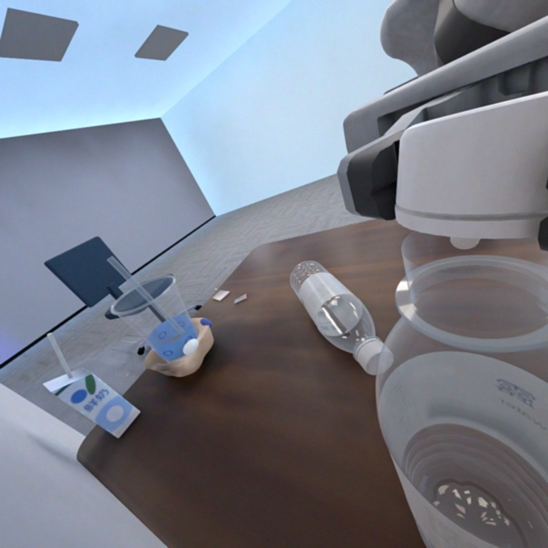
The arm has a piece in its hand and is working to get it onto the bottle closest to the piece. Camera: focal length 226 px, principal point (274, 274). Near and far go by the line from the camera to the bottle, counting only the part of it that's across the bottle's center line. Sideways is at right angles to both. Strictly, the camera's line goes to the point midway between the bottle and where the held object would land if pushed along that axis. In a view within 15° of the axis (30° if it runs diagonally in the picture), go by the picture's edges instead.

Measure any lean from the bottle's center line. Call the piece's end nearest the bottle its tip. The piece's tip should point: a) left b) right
b
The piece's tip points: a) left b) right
a
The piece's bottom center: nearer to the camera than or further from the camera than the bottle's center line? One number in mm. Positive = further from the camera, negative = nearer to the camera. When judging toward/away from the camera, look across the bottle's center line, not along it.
+2.1
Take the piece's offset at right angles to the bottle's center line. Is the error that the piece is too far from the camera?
Yes
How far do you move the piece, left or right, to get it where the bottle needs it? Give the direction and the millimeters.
1.6 mm left
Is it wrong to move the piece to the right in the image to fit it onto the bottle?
Yes
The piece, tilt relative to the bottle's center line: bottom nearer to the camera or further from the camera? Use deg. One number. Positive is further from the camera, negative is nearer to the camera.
-10
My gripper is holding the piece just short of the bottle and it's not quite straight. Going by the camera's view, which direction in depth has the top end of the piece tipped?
Away from the camera
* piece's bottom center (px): (480, 212)
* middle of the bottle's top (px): (471, 290)
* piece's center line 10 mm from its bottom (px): (491, 159)
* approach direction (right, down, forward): [0.40, 0.80, 0.44]
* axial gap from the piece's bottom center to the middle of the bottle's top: 19.1 mm
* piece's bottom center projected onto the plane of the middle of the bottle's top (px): (480, 284)
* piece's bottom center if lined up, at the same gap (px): (470, 218)
